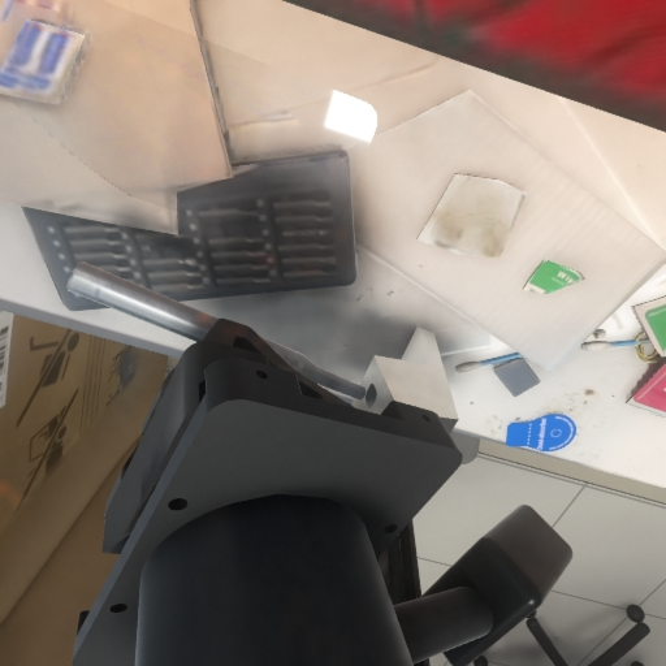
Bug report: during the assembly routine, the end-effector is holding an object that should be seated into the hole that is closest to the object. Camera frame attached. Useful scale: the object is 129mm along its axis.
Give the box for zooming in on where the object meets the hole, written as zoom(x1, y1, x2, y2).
zoom(280, 330, 420, 470)
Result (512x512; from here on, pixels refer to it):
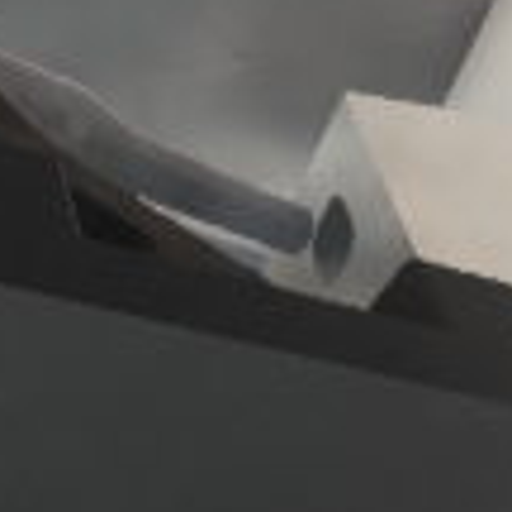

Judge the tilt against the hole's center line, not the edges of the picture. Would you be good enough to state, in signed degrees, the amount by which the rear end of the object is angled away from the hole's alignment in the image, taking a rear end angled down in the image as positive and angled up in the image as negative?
-12.8°

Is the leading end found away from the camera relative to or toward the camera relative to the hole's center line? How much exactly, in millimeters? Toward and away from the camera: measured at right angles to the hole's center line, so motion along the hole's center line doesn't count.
Toward, 1.6 mm

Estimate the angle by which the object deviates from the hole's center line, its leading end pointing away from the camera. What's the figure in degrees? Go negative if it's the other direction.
-0.7

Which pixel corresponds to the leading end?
(306, 235)

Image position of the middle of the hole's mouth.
(333, 240)

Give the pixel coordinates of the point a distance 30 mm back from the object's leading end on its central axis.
(93, 146)

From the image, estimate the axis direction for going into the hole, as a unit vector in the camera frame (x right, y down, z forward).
[0.92, 0.17, 0.35]

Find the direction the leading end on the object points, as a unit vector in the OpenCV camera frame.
[0.87, 0.39, 0.31]

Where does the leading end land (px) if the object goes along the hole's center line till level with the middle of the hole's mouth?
(338, 240)

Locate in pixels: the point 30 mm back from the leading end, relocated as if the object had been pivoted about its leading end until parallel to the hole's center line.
(80, 202)

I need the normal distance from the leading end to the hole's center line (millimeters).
1.6 mm
